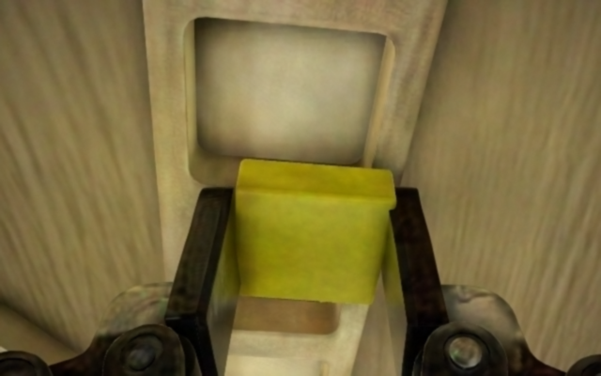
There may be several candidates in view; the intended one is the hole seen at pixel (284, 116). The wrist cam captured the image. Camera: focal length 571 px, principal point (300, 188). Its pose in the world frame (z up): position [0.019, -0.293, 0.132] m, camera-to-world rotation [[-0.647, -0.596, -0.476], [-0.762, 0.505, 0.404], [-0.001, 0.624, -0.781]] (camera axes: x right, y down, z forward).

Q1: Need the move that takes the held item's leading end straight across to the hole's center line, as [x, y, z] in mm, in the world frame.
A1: [22.0, -11.6, 0.0]
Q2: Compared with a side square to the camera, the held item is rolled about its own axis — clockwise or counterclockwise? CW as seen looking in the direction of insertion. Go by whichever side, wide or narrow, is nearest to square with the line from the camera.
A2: clockwise
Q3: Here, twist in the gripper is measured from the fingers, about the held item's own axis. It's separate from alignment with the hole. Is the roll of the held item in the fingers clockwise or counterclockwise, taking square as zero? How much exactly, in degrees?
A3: 6.7 deg clockwise
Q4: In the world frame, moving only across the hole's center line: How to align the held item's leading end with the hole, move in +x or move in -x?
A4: +x
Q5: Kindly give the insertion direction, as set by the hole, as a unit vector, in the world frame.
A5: [0.00, 0.00, -1.00]
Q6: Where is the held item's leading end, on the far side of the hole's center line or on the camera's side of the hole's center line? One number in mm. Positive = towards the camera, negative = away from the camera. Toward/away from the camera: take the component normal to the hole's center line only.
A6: -24.3
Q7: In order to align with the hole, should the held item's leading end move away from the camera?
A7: no
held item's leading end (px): (310, 218)
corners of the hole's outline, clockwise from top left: (183, 14), (401, 35), (365, 197), (188, 184)
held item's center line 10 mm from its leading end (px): (309, 250)
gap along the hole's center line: 3.5 mm
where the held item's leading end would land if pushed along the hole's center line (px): (310, 208)
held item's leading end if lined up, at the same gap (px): (284, 126)
